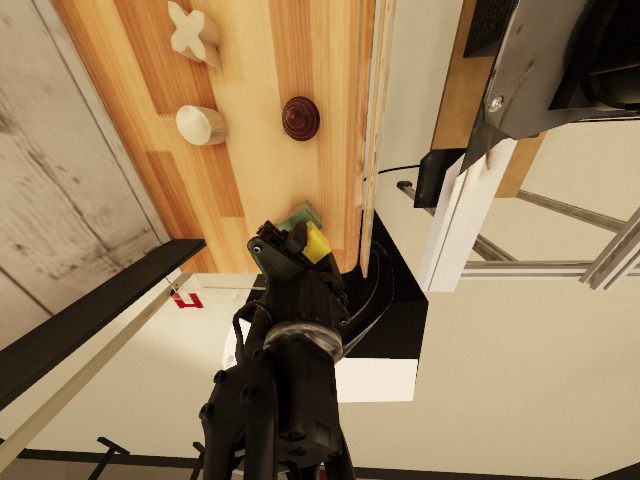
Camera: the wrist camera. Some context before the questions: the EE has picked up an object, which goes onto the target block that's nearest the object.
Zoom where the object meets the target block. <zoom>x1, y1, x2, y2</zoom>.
<zoom>220, 150, 370, 300</zoom>
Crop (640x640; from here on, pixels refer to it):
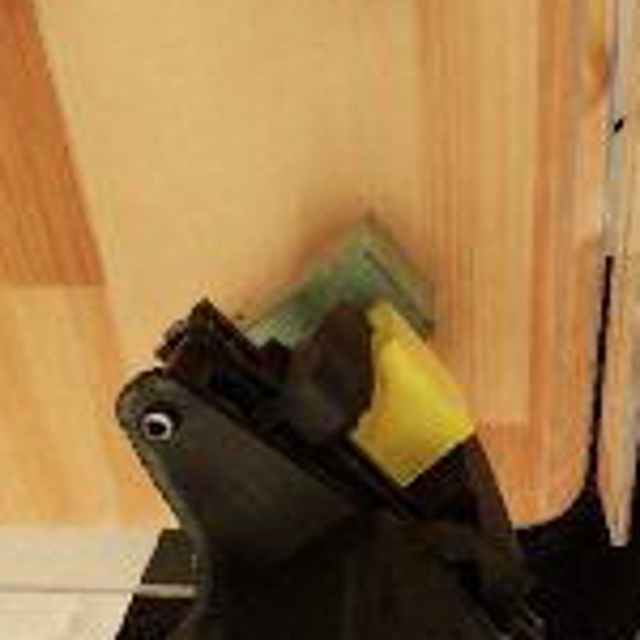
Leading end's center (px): (376, 375)
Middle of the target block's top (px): (306, 357)
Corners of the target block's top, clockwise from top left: (180, 379), (362, 242), (438, 333), (258, 455)
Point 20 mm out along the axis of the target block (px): (291, 397)
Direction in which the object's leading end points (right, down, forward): [-0.15, -0.39, 0.91]
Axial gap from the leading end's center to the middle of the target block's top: 3.6 mm
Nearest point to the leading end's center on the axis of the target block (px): (303, 363)
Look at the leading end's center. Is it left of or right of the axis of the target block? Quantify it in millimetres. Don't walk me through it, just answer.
Right, 18.2 mm
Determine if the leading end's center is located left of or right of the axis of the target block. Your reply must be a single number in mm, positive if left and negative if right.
-18.2
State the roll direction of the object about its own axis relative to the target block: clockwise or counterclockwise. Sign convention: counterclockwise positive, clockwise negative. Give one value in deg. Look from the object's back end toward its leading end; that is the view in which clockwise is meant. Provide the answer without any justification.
-1
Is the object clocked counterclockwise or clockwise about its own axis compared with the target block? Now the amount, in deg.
Clockwise, 1°
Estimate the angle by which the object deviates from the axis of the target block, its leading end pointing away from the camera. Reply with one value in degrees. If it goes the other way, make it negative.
10
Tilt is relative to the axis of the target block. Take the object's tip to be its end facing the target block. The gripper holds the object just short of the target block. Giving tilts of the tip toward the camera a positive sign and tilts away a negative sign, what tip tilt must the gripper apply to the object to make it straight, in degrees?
+10°
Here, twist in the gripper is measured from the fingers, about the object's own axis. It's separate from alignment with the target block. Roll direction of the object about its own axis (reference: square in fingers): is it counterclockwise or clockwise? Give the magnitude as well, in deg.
Clockwise, 2°
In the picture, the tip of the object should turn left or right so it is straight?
right
